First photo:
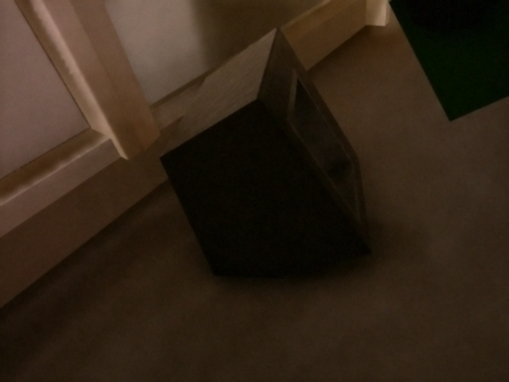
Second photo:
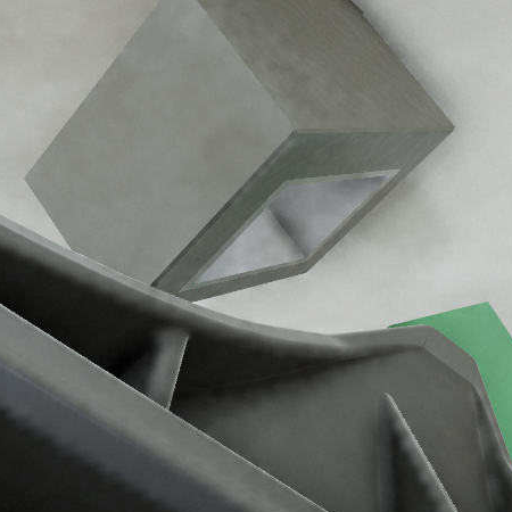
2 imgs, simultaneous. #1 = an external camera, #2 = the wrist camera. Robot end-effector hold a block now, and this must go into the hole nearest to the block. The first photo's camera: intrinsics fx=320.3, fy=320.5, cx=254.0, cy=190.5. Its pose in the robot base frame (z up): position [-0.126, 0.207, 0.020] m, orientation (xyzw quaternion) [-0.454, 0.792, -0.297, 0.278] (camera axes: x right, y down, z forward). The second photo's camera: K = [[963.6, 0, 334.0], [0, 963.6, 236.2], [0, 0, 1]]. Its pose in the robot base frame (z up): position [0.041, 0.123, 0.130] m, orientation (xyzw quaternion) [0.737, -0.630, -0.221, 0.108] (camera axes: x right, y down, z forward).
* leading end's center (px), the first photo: [414, 47]
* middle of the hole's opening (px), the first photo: [327, 146]
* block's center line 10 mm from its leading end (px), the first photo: [453, 25]
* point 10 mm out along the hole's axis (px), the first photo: [355, 134]
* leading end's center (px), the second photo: [392, 350]
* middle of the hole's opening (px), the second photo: [297, 226]
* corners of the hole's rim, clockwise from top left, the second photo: [287, 186], [390, 175], [305, 258], [193, 284]
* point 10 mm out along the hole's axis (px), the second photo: [325, 264]
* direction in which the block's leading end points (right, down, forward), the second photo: [-0.51, -0.81, 0.29]
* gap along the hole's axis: 34.2 mm
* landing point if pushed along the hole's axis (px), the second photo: [285, 207]
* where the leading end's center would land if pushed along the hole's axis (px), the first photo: [308, 105]

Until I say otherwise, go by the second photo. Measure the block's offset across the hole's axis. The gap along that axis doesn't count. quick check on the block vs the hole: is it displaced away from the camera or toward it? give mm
toward the camera, 15.4 mm

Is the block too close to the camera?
Yes.

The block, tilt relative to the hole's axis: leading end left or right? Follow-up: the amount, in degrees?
5° right

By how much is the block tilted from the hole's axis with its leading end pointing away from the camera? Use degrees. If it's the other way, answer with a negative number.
2

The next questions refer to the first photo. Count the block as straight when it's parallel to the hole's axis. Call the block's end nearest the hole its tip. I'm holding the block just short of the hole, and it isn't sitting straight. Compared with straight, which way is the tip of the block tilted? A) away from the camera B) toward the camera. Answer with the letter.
A

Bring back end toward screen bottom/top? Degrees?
Toward screen bottom, 2°

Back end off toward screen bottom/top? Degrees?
Toward screen top, 2°
